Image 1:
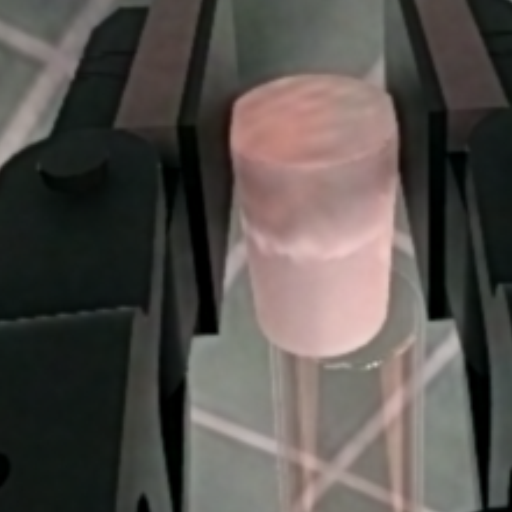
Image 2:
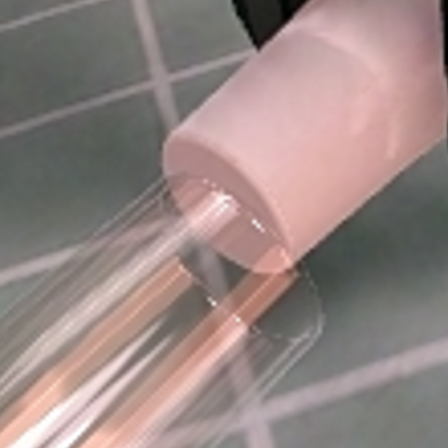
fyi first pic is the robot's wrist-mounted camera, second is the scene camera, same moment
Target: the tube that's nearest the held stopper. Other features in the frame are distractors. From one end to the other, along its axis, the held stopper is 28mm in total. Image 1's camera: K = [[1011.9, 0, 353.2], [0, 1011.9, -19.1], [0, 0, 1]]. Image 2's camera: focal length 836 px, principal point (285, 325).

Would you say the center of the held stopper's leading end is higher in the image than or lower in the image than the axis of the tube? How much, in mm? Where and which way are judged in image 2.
higher, 4.4 mm
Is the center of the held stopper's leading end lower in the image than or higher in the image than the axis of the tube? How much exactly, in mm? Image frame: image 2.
higher, 4.4 mm
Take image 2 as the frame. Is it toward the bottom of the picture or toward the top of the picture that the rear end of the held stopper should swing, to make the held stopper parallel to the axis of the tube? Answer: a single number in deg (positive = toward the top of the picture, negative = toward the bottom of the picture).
0
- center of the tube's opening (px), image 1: (346, 308)
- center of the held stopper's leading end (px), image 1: (322, 312)
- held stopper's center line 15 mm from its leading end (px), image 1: (317, 211)
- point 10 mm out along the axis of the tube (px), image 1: (344, 244)
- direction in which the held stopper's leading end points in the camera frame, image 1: [0.02, 0.91, 0.41]
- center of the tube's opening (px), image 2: (237, 261)
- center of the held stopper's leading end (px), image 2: (222, 210)
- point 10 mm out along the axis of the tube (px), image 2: (307, 195)
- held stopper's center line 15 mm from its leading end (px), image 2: (324, 117)
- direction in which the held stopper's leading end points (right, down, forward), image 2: [-0.64, 0.66, -0.40]
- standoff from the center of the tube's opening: 2.3 mm
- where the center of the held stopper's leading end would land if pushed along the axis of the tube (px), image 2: (204, 225)
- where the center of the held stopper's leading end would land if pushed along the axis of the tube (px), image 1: (322, 326)
